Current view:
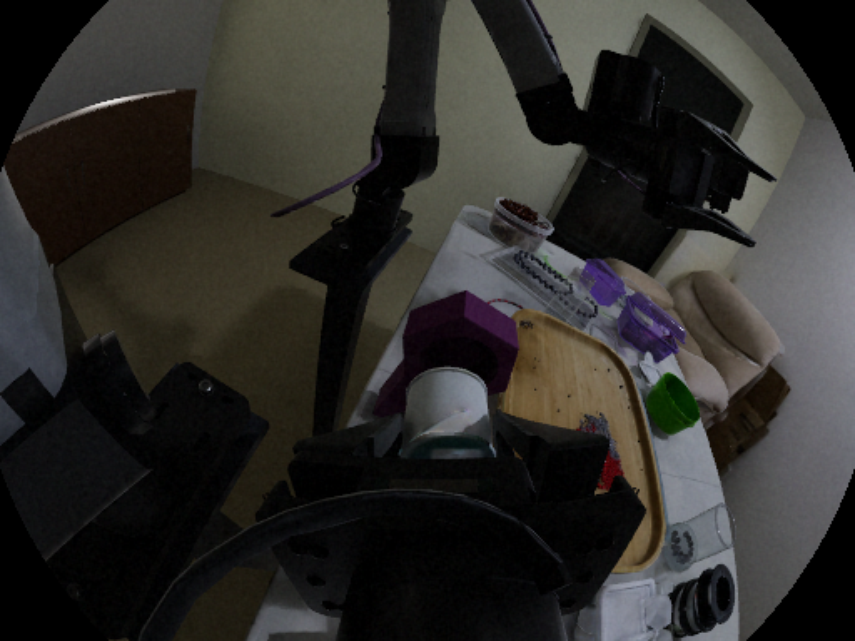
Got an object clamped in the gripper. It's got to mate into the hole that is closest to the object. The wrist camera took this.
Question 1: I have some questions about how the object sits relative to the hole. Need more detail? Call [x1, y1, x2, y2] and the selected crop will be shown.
[350, 290, 570, 510]
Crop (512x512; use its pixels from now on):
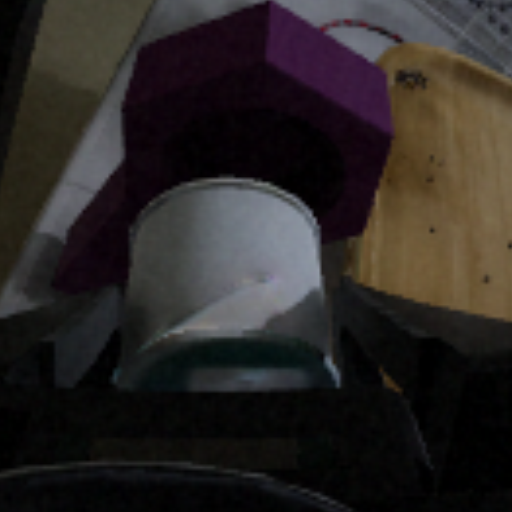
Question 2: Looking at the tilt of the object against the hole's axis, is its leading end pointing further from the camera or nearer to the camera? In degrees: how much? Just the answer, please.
Further, 5 deg
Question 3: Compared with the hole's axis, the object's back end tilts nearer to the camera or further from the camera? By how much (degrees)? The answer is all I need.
Nearer, 5 deg
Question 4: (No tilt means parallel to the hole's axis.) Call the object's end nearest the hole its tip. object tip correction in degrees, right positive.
5
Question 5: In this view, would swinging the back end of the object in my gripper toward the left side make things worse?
No
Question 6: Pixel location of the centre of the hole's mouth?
(251, 178)
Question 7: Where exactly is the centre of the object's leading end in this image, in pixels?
(224, 246)
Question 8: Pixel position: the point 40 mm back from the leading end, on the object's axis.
(225, 377)
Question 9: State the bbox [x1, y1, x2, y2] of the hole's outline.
[157, 107, 346, 236]
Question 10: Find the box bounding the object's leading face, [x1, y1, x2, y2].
[129, 176, 319, 304]
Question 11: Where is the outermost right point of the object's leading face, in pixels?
(319, 248)
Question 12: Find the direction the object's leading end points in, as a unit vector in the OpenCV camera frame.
[0.04, -0.55, 0.83]
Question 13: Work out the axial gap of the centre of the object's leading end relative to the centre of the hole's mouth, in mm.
23 mm
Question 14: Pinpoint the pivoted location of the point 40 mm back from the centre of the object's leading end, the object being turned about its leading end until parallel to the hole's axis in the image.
(206, 384)
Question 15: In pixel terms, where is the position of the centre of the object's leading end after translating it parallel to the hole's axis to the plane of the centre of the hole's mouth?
(232, 181)
